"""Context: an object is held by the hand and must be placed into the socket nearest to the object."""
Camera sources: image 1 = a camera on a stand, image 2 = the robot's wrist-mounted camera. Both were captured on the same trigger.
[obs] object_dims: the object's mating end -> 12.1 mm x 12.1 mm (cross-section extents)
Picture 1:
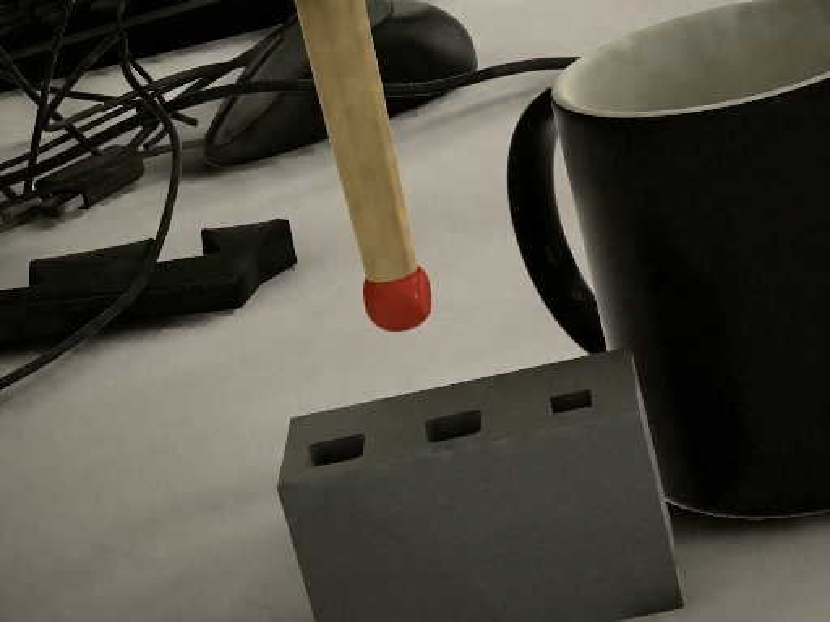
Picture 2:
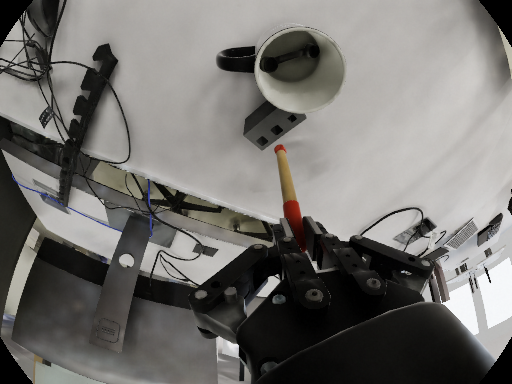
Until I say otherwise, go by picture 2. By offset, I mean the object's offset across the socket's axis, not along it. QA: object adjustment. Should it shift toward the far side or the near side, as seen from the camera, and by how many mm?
Near side, 7.7 mm
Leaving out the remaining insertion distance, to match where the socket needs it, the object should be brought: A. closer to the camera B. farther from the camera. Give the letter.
A
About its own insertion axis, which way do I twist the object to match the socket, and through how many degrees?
Counterclockwise, through 11.3 degrees.
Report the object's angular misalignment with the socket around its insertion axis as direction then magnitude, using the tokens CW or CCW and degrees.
CW 11.3
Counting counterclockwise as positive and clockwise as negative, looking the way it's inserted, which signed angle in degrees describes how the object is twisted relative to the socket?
-11.3°
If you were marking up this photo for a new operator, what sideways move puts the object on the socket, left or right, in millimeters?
Left, 1.0 mm
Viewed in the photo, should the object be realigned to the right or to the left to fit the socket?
Left
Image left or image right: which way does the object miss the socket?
Image right
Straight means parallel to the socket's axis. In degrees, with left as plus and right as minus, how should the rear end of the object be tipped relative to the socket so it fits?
+3.0°
